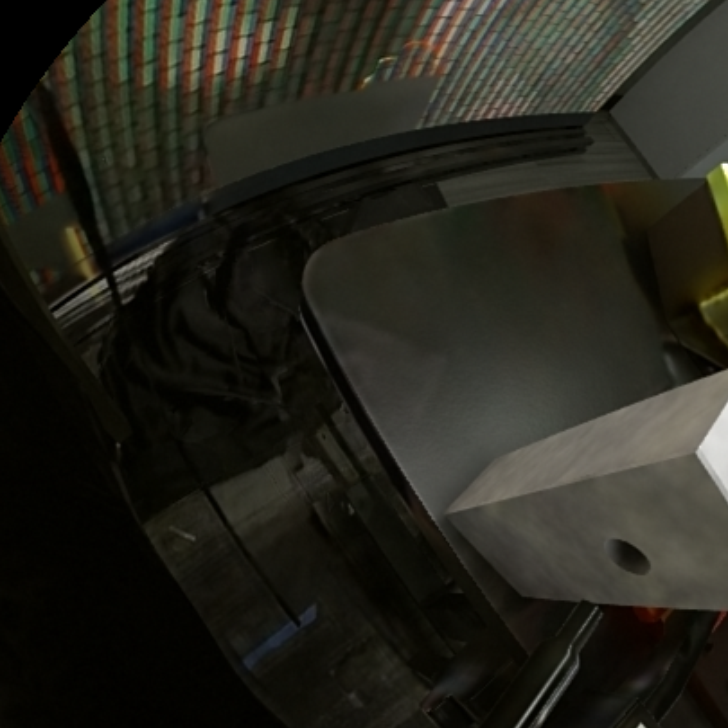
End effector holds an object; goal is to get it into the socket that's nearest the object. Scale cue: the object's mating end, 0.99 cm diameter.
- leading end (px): (591, 607)
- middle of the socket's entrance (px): (627, 557)
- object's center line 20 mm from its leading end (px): (540, 682)
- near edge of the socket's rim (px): (634, 546)
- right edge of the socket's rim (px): (649, 572)
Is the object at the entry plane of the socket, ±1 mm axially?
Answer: no
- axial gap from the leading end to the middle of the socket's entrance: 10.9 mm
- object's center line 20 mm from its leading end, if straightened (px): (540, 682)
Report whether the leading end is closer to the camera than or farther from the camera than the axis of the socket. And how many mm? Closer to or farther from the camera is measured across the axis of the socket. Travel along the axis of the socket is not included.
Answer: 8.6 mm farther
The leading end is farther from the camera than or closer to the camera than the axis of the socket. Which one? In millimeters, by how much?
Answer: 8.6 mm farther
